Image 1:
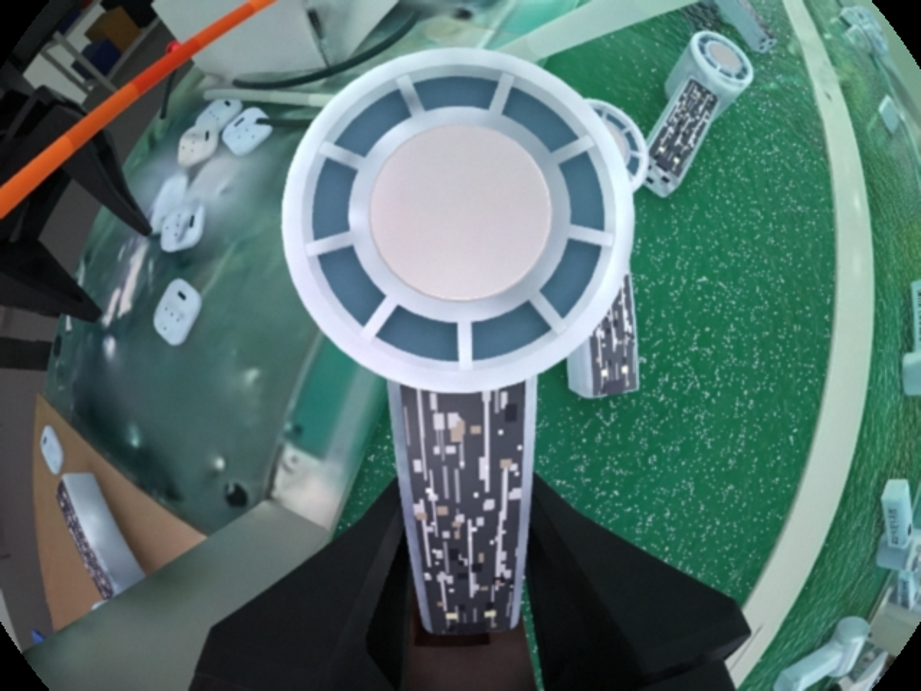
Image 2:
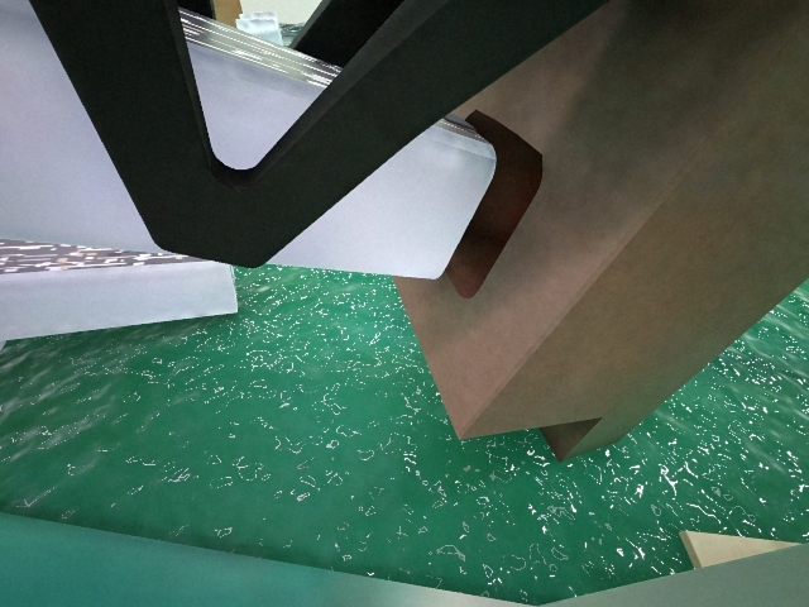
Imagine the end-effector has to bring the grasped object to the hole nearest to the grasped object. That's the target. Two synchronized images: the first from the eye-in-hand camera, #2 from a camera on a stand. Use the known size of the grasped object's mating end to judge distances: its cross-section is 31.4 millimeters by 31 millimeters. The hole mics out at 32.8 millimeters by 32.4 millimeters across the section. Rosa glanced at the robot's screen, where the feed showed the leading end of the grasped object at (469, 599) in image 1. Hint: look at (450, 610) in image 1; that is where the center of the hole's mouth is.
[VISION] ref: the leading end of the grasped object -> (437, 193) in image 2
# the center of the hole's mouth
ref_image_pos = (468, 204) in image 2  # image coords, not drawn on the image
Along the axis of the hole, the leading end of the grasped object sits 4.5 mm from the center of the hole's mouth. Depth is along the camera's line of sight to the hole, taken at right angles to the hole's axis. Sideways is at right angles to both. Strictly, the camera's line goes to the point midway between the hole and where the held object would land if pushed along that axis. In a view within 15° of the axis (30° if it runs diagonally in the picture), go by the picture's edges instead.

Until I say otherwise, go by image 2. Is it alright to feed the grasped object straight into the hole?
No. Tilt the grasped object's back end 2° away from the viewer, pivoting on its leading end. Shift the grasped object 0.9 mm toward the bottom of the picture and 6.8 mm toward the viewer. Then guide it straight in.

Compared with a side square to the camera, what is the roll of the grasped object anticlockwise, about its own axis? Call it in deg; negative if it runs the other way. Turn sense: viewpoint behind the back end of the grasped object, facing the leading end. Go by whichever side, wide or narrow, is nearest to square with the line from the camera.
-20
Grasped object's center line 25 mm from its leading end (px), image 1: (467, 552)
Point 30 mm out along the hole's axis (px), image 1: (447, 553)
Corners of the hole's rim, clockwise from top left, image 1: (406, 578), (492, 576), (502, 644), (399, 646)
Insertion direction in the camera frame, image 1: [0.01, 0.98, 0.22]
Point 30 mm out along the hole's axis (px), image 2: (332, 176)
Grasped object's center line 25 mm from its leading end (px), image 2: (329, 167)
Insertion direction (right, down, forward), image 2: [0.91, 0.04, 0.42]
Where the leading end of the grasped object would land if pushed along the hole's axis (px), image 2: (453, 196)
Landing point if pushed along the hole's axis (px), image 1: (469, 606)

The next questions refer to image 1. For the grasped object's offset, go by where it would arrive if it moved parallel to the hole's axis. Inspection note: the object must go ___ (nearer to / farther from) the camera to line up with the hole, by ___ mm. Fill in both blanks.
Nearer to, 1.7 mm
